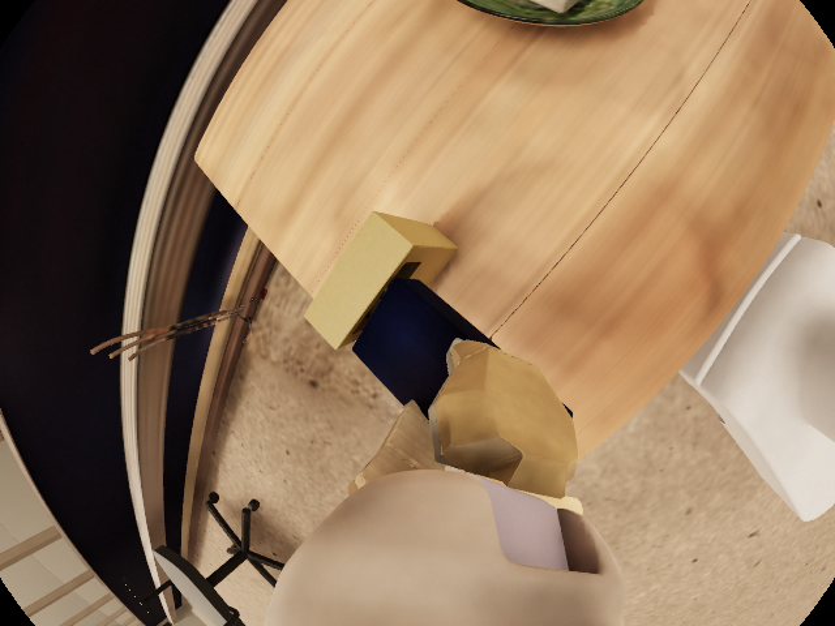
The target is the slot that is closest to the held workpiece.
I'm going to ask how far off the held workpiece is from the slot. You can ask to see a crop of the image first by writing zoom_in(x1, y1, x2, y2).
zoom_in(300, 230, 470, 400)
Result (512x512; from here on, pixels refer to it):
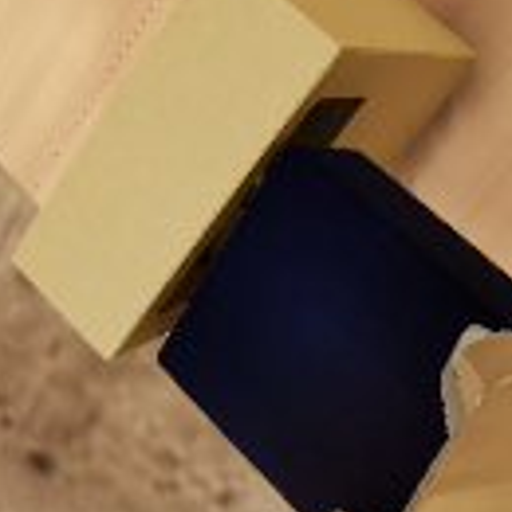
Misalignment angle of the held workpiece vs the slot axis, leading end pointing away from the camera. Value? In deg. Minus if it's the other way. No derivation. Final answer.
+13
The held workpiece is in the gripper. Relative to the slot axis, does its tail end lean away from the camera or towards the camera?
Towards
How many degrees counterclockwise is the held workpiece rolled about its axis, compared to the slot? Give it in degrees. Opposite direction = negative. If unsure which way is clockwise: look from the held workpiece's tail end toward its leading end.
+1
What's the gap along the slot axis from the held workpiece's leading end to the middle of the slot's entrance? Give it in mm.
5.3 mm
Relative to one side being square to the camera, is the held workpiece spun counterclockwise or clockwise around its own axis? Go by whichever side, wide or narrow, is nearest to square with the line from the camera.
Counterclockwise
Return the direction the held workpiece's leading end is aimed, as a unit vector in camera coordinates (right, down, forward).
[-0.69, -0.62, 0.37]
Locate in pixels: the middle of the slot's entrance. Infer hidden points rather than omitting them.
(262, 204)
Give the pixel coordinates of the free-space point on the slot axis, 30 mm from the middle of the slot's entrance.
(365, 300)
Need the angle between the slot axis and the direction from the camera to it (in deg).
76
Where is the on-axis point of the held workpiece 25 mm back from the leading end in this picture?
(332, 329)
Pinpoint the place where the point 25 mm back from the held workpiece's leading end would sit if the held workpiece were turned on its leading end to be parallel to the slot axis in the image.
(337, 332)
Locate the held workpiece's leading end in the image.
(251, 251)
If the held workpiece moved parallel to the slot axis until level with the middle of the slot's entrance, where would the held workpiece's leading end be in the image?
(233, 234)
